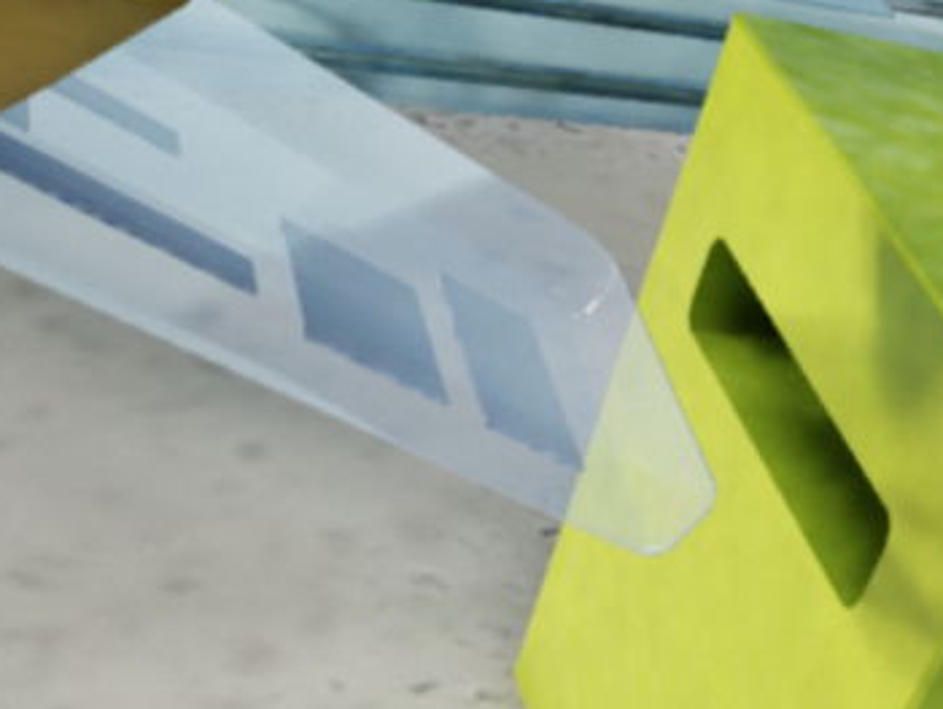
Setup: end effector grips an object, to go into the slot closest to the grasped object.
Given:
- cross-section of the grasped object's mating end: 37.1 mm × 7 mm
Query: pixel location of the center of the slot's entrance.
[779, 412]

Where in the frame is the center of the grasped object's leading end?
[646, 400]

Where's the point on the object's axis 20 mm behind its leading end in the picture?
[439, 287]

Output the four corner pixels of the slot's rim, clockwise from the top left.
[717, 228], [896, 524], [850, 620], [684, 320]

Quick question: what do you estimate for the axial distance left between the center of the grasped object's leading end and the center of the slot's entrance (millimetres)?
12.2

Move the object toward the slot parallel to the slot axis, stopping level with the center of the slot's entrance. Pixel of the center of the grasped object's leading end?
[779, 406]

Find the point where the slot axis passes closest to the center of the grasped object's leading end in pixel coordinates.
[646, 406]

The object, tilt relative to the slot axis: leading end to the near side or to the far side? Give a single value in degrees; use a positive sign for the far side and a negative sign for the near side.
13

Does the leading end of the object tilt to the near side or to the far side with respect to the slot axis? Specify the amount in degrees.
13° to the far side

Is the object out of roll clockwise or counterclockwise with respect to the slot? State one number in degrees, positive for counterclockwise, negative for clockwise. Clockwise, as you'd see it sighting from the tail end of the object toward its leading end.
0

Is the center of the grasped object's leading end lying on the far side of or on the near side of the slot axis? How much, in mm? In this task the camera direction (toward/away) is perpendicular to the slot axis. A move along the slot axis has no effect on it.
0.1 mm to the far side

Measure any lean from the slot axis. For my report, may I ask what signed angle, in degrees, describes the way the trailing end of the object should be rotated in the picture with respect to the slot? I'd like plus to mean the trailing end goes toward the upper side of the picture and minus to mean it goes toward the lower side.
-22°

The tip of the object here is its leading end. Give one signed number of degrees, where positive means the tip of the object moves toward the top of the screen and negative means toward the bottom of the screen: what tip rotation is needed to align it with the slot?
22
